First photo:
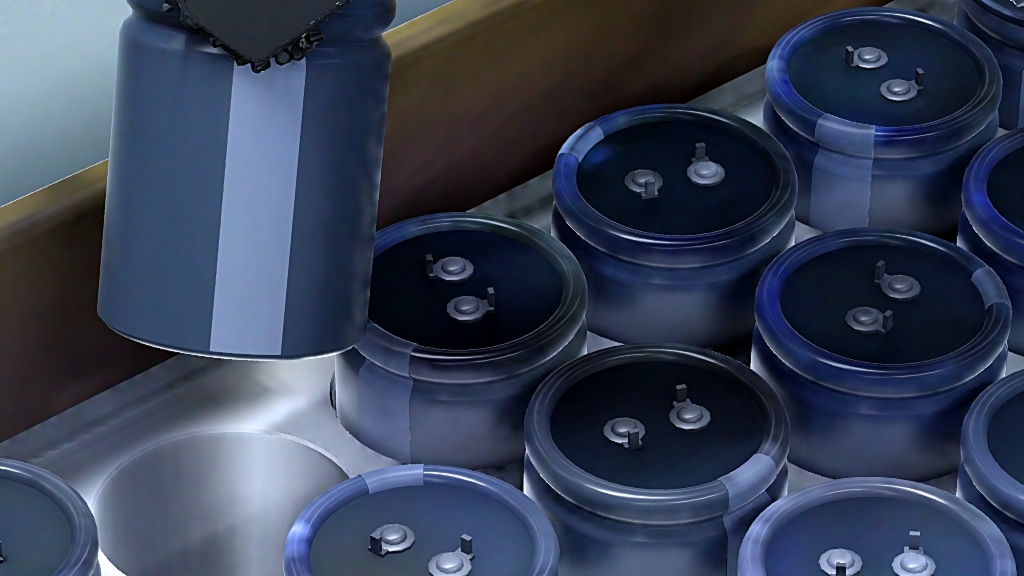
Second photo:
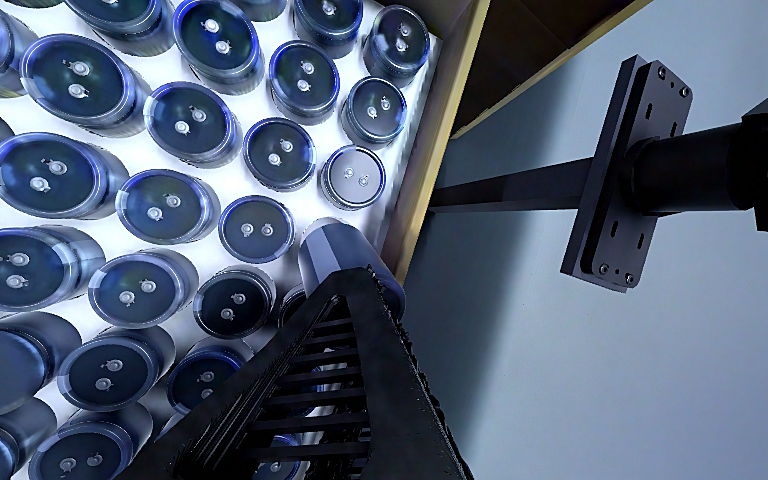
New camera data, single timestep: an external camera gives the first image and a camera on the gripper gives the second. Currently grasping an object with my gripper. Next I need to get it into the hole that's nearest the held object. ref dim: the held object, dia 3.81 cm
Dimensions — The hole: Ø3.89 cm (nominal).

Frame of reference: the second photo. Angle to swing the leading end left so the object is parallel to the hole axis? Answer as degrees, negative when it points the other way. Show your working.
Leading end at (334, 253)
10 mm back along its center line: (338, 263)
If it were straight, that would be at (336, 256)
The difference has a component of 2.3 px right
At about 1.96 px/mm, that's 2.3 / 1.96 = 1.2 mm
Its tail end leans asin(1.2 / 10) = 7° that way, so its leading end points left
Answer: -7
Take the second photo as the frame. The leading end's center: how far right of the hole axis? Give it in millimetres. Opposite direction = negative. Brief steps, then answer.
Leading end at (334, 253), hole at (331, 246)
Gap along the axis ≈ 33.7 mm
Pushed straight in, it lands at (328, 247)
Its miss has a component of 3.0 px left
Scale that way ≈ 1.51 px/mm
Offset = 3.0 / 1.51 = 2.0 mm
Answer: -2.0
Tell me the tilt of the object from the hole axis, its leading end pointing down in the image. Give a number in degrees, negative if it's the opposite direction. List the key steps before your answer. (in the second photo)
Leading end at (334, 253)
10 mm back along its center line: (338, 263)
If it were straight, that would be at (336, 256)
The difference has a component of 7.5 px down in the image
At about 1.93 px/mm, that's 7.5 / 1.93 = 3.9 mm
Its tail end leans asin(3.9 / 10) = 23° that way, so its leading end points up in the image
Answer: -23
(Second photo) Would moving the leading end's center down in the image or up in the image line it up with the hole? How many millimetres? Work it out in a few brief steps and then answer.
Leading end at (334, 253), hole at (331, 246)
Gap along the axis ≈ 33.7 mm
Pushed straight in, it lands at (328, 247)
Its miss has a component of 0.9 px down in the image
Scale that way ≈ 1.47 px/mm
Offset = 0.9 / 1.47 = 0.6 mm
Answer: 0.6 mm up
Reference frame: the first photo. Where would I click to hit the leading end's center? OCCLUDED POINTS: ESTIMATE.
(231, 328)
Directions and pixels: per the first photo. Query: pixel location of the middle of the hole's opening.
(226, 511)
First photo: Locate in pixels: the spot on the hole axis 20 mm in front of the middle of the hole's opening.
(221, 403)
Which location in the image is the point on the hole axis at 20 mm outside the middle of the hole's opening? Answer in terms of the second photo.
(334, 249)
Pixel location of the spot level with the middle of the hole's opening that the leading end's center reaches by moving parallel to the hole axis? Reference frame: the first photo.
(240, 513)
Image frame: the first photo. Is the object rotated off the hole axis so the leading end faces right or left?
Left
